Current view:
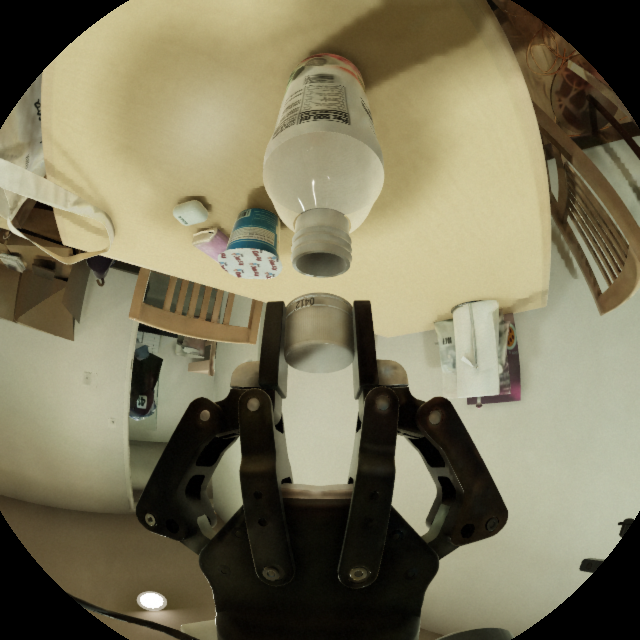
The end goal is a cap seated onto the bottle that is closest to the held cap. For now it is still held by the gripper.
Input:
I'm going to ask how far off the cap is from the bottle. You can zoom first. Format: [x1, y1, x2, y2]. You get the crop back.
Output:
[200, 220, 410, 430]
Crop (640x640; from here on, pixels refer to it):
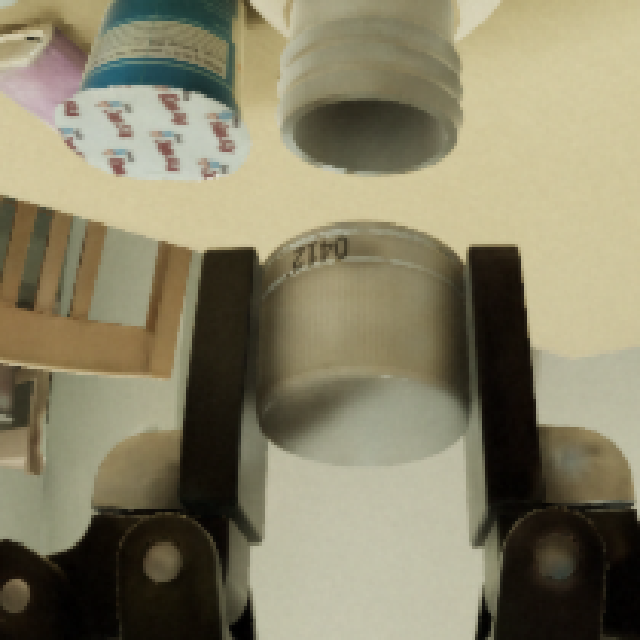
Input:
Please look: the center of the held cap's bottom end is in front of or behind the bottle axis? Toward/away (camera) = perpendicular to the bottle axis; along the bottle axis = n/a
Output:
Behind
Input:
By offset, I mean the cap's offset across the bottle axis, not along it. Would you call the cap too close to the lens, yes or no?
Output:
No
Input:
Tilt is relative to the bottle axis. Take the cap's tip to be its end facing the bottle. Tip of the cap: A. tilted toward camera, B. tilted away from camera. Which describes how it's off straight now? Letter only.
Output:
B
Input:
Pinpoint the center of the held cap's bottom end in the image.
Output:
(364, 289)
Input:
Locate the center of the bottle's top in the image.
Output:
(369, 138)
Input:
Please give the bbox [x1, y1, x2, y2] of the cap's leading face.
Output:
[257, 219, 470, 346]
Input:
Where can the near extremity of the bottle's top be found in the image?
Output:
(370, 91)
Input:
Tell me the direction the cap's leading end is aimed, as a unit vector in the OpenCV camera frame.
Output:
[0.00, -0.82, 0.57]
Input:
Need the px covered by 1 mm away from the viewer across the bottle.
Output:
3.3
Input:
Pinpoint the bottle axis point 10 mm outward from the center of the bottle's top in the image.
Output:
(367, 203)
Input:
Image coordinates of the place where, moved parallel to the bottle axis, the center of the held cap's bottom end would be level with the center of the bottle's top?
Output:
(366, 184)
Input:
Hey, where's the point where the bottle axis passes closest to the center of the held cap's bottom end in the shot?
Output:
(366, 255)
